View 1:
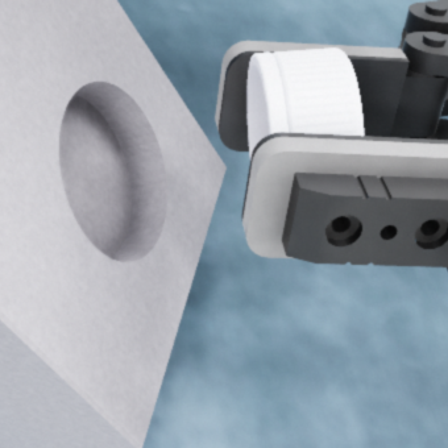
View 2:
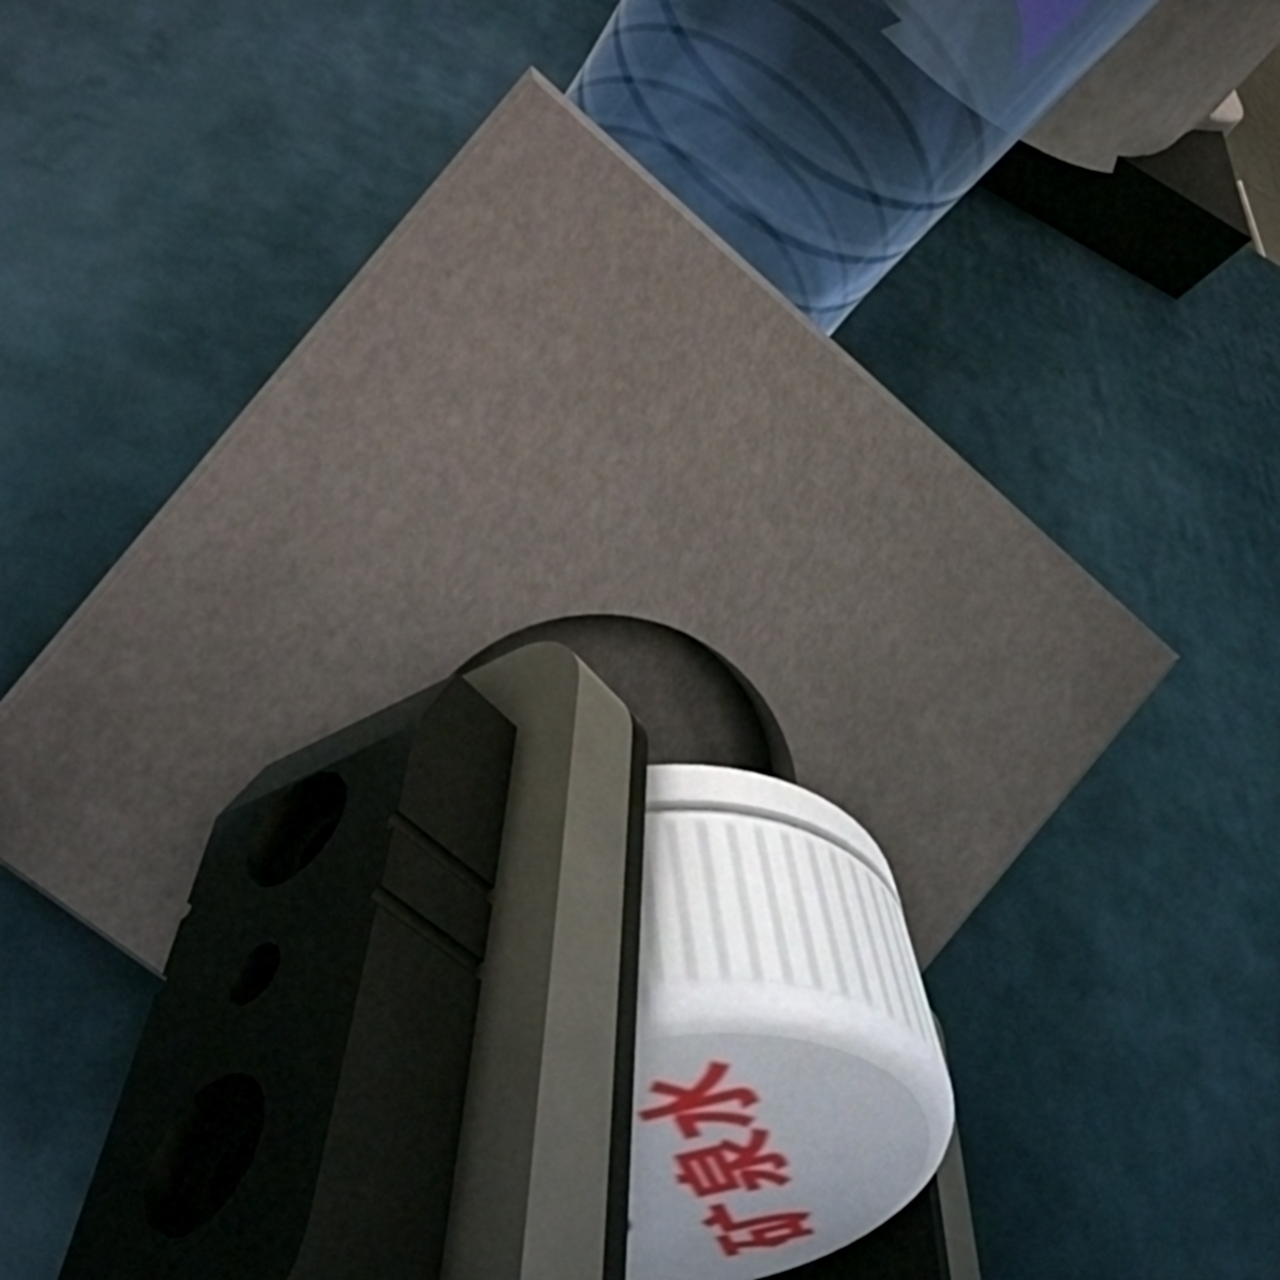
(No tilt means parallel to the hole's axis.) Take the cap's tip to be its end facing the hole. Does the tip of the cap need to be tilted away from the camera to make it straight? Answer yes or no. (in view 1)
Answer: yes
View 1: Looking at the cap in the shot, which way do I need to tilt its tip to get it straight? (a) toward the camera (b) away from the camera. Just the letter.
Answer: b
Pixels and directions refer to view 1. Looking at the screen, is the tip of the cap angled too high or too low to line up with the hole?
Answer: Too high
